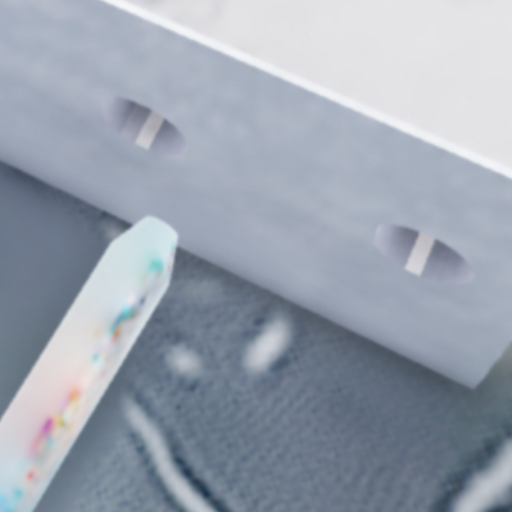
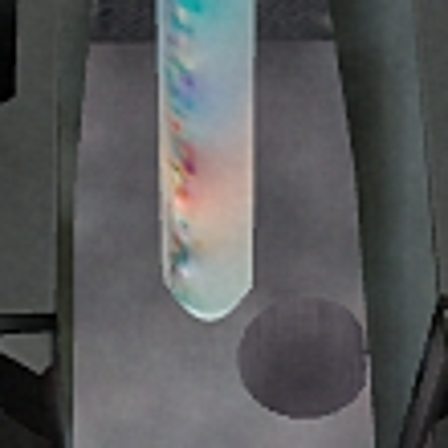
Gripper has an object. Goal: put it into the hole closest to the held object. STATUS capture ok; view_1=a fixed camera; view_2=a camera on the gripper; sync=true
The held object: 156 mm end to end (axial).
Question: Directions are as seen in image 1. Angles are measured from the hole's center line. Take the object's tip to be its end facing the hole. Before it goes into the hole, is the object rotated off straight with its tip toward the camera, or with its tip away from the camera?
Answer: It's rotated with its tip away from the camera.
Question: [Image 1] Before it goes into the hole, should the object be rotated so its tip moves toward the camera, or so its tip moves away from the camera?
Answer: It should be rotated so its tip moves toward the camera.
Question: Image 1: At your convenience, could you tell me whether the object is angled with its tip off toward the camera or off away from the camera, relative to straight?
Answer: Away
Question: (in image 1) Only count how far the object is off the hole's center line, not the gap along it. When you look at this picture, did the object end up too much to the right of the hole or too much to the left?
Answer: right
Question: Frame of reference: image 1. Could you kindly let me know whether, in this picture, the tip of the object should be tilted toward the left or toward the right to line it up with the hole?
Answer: The tip should be tilted toward the left.
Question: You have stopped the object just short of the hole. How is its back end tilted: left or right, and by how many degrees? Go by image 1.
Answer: Left, 4°
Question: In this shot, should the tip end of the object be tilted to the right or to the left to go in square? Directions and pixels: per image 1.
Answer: It should be tilted to the left.
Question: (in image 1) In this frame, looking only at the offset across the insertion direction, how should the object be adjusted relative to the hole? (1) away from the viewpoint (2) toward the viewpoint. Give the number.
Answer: 1
